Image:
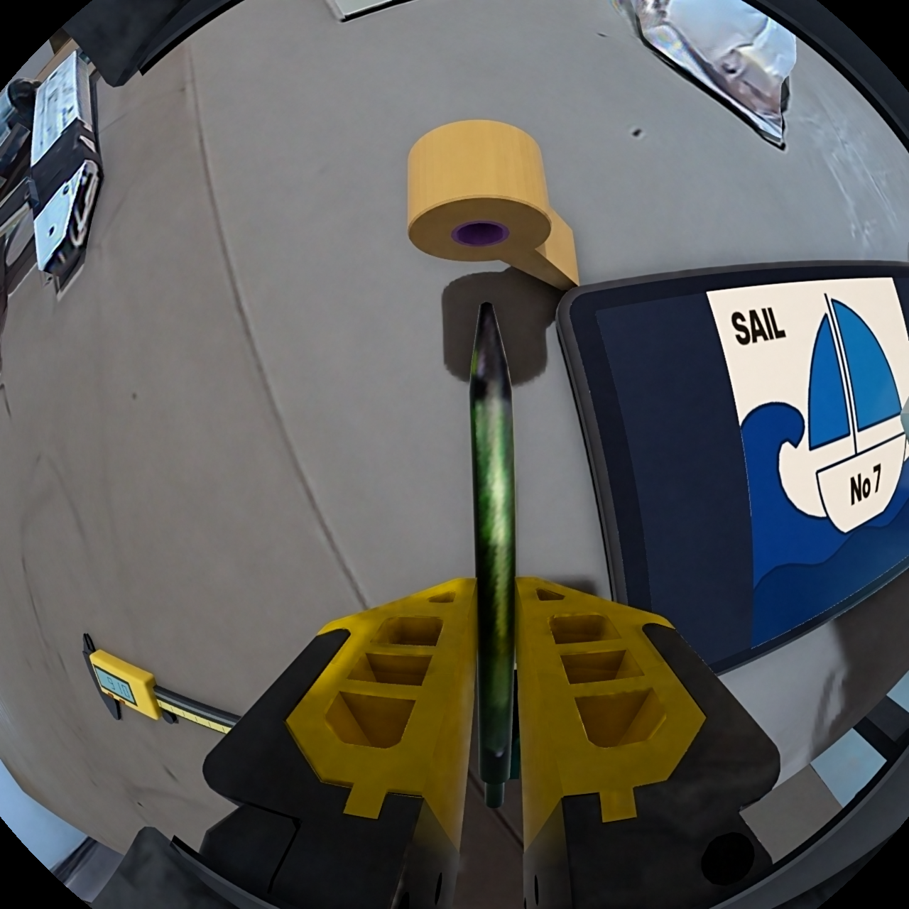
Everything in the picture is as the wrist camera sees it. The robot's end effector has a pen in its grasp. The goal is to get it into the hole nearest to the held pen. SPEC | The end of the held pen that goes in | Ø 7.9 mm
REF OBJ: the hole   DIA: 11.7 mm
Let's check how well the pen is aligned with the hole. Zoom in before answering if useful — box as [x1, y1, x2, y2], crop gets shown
[340, 170, 610, 440]
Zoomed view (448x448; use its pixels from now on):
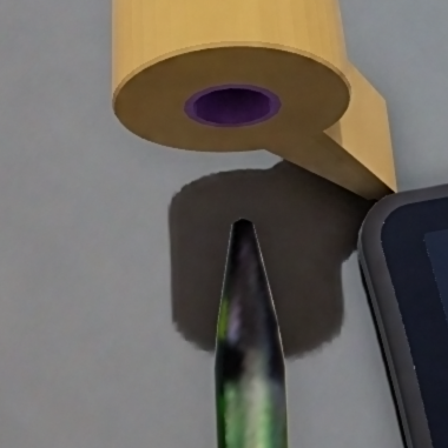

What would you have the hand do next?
Move the pen 3.1 mm away from the viewer. Then guide it straight in.

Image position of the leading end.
[242, 217]

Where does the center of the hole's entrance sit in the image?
[232, 107]

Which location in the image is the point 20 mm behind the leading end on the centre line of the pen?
[249, 360]

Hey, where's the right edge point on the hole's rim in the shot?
[273, 105]

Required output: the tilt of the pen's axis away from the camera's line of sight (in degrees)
72 degrees

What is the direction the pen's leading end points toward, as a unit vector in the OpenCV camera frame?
[-0.04, -1.00, -0.06]

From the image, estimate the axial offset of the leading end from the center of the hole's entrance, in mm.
19.0 mm

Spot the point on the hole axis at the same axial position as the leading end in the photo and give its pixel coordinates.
[239, 224]

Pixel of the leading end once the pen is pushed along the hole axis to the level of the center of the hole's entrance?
[234, 97]

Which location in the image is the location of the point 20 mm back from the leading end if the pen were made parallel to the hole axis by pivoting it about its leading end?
[249, 360]
